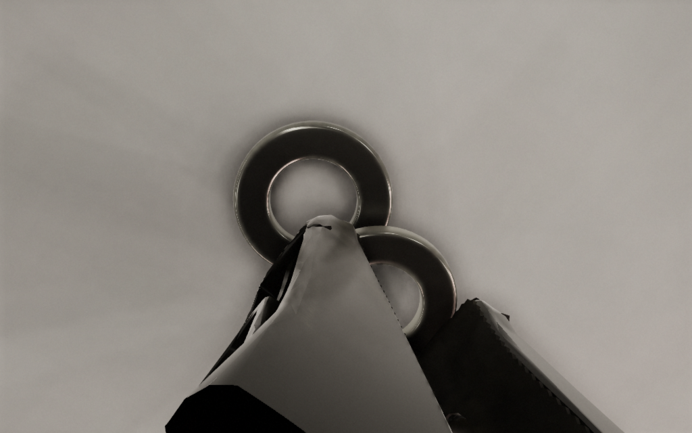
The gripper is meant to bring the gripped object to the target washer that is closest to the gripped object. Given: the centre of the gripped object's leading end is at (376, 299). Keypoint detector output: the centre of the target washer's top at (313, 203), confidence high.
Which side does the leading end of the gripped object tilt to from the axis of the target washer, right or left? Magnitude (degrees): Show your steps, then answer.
Leading end at (376, 299)
10 mm back along its center line: (386, 344)
If it were straight, that would be at (385, 340)
The difference has a component of 0.1 px right
At about 9.42 px/mm, that's 0.1 / 9.42 = 0.0 mm
Its back end leans asin(0.0 / 10) = 0° that way
Answer: 0°
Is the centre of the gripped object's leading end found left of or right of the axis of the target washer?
Right
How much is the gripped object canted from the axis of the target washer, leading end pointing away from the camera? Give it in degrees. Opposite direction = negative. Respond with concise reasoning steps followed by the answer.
Leading end at (376, 299)
10 mm back along its center line: (386, 344)
If it were straight, that would be at (385, 340)
The difference has a component of 4.1 px away from the camera
At about 8.36 px/mm, that's 4.1 / 8.36 = 0.5 mm
Its back end leans asin(0.5 / 10) = 3° that way, so its leading end points toward the camera
Answer: -3
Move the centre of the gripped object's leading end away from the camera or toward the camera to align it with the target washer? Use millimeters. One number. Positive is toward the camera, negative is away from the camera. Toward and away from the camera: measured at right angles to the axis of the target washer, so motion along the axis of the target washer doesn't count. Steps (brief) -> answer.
Leading end at (376, 299), target washer at (313, 203)
Gap along the axis ≈ 2.9 mm
Pushed straight on, it lands at (373, 289)
Its miss has a component of 93.5 px away from the camera
Scale that way ≈ 7.52 px/mm
Offset = 93.5 / 7.52 = 12.4 mm
Answer: 12.4
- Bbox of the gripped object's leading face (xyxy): [297, 225, 454, 366]
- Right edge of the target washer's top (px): (393, 192)
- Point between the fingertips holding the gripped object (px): (381, 300)
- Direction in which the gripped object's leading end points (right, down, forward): [-0.06, -0.34, 0.94]
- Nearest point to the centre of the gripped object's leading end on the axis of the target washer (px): (313, 210)
